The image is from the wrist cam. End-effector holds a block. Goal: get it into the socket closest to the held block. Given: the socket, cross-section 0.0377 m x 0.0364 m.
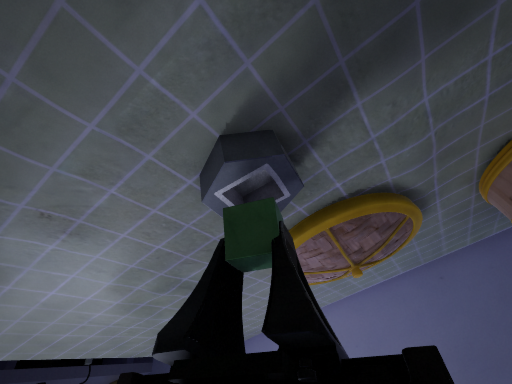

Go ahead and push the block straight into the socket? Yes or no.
No. Tilt the block's back end 9° right and 9° towards the camera, pivoting on its leading end. Turn it 11° counterclockwise, as seen from its back end. Move the block 3.7 mm right and 2.6 mm away from the camera. Then push it straight in.

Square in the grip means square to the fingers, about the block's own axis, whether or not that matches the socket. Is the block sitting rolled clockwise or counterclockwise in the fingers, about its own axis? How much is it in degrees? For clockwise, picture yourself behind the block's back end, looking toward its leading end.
9° clockwise

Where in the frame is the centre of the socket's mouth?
[255, 194]

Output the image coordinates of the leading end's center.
[255, 212]

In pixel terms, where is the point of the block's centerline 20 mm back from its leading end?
[257, 239]

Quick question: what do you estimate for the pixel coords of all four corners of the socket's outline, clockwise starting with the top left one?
[221, 193], [265, 168], [285, 194], [246, 215]

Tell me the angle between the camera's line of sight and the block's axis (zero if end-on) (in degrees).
63

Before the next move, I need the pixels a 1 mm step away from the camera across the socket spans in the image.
0.9

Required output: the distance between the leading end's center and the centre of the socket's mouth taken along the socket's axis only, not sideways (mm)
19.0

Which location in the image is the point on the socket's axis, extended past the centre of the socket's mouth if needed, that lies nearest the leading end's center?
[260, 213]

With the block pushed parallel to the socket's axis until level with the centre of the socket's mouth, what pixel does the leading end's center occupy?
[249, 193]
